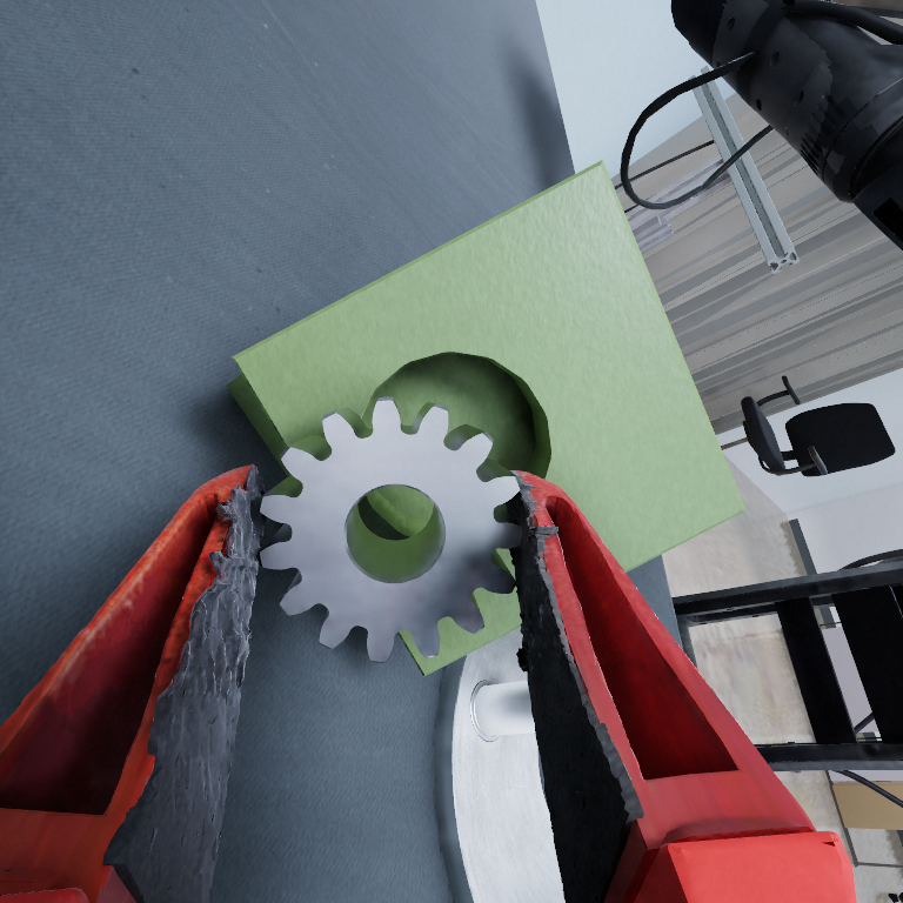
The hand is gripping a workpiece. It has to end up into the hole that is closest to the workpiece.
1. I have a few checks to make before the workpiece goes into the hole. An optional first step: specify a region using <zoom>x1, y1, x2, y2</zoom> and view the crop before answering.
<zoom>210, 210, 710, 710</zoom>
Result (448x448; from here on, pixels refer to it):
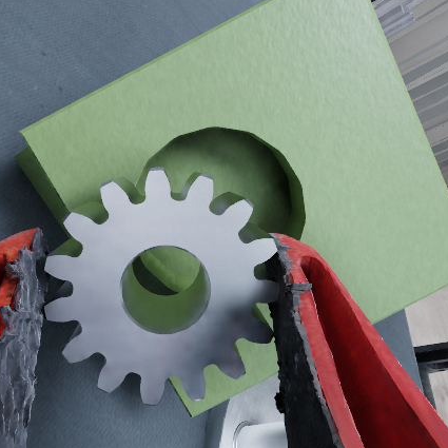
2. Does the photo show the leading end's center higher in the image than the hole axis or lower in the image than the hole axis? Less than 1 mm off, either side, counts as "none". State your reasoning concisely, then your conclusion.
Leading end at [166, 262], hole at [218, 217]
Gap along the axis ≈ 11.5 mm
Pushed straight in, it lands at [167, 248]
Its miss has a component of 30.9 px toward the bottom of the picture
Scale that way ≈ 3.95 px/mm
Offset = 30.9 / 3.95 = 7.8 mm
So: Lower
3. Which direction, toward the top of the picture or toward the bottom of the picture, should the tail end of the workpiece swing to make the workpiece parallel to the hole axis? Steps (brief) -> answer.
Leading end at [166, 262]
20 mm back along its center line: [165, 282]
If it were straight, that would be at [164, 293]
The difference has a component of 10.1 px toward the top of the picture
At about 5.14 px/mm, that's 10.1 / 5.14 = 2.0 mm
Its tail end leans asin(2.0 / 20) = 6° that way, so its leading end points toward the bottom of the picture
So: Down
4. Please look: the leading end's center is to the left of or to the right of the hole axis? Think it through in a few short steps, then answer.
Leading end at [166, 262], hole at [218, 217]
Gap along the axis ≈ 11.5 mm
Pushed straight in, it lands at [167, 248]
Its miss has a component of 51.7 px to the left
Scale that way ≈ 4.06 px/mm
Offset = 51.7 / 4.06 = 12.7 mm
So: Left
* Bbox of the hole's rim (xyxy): [129, 126, 305, 300]
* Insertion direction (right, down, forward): [-0.08, -0.20, 0.98]
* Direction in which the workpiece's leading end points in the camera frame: [-0.09, -0.10, 0.99]
